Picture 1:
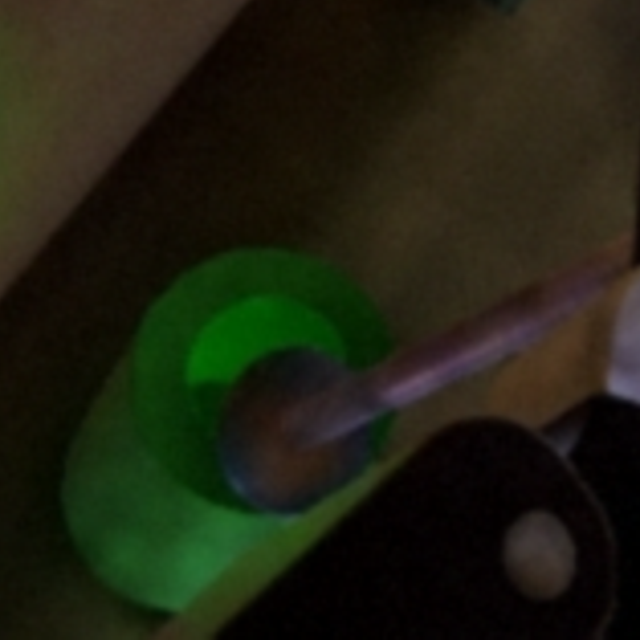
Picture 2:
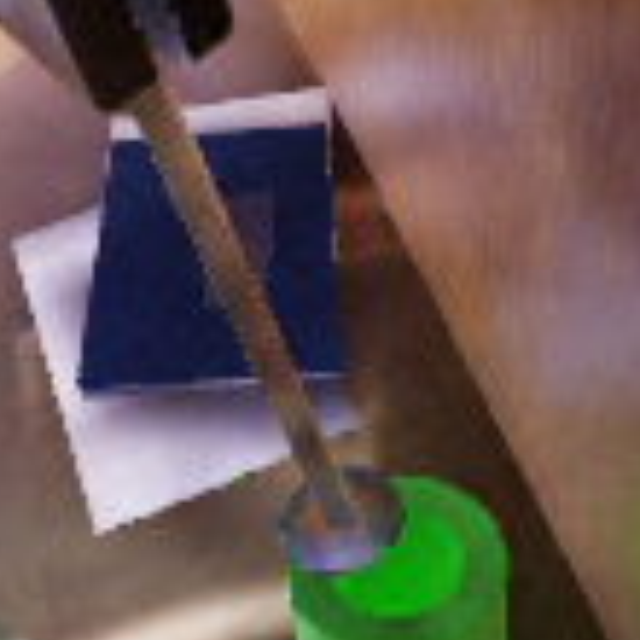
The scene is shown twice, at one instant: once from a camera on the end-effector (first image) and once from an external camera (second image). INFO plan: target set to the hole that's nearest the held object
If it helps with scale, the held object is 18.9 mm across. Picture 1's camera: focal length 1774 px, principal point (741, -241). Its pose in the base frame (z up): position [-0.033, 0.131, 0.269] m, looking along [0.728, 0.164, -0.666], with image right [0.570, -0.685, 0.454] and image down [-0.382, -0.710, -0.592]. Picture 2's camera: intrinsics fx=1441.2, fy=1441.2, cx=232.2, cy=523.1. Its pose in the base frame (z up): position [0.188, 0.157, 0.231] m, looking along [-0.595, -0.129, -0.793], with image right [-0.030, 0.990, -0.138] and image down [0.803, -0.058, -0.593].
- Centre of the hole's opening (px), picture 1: (270, 375)
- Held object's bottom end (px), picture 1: (292, 431)
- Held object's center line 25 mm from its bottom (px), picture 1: (385, 385)
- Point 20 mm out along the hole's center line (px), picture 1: (318, 312)
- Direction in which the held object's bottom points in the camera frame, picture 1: [-0.58, 0.46, 0.68]
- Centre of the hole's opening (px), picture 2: (394, 560)
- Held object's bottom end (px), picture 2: (344, 523)
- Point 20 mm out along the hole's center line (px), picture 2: (387, 477)
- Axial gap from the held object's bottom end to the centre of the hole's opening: 4.4 mm
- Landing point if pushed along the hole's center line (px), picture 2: (346, 540)
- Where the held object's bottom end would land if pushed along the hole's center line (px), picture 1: (282, 443)

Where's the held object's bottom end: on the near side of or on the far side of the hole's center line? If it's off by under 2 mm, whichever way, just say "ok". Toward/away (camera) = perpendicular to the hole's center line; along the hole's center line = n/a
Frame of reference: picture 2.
Far side

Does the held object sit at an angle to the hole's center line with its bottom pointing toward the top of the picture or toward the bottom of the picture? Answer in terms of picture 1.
Up
